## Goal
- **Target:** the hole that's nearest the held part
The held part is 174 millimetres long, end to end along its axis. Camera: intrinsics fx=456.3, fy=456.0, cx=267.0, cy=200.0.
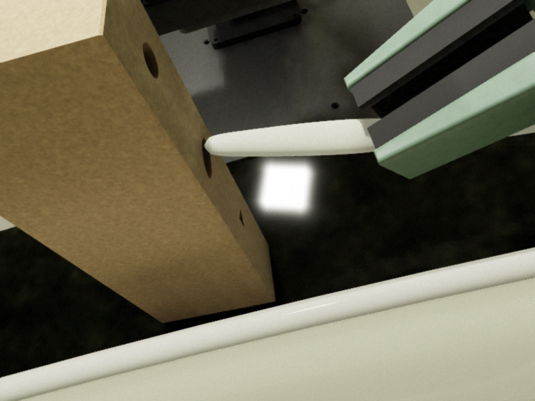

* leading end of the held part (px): x=204, y=146
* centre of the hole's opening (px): x=206, y=158
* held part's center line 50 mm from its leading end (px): x=358, y=135
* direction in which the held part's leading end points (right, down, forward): [-0.98, 0.09, -0.18]
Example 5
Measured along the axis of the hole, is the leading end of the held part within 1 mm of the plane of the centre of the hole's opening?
yes
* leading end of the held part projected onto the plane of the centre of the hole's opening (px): x=201, y=146
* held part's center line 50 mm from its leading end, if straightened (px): x=367, y=106
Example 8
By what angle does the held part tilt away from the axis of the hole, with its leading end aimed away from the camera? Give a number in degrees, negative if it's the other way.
-17
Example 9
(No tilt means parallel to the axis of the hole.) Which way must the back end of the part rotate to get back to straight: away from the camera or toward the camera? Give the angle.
Toward the camera, 17°
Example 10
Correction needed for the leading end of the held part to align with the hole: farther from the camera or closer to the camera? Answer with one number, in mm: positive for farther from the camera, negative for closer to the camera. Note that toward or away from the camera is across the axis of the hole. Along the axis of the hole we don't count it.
3
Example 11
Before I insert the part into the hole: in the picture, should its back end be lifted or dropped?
Lifted
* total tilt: 19°
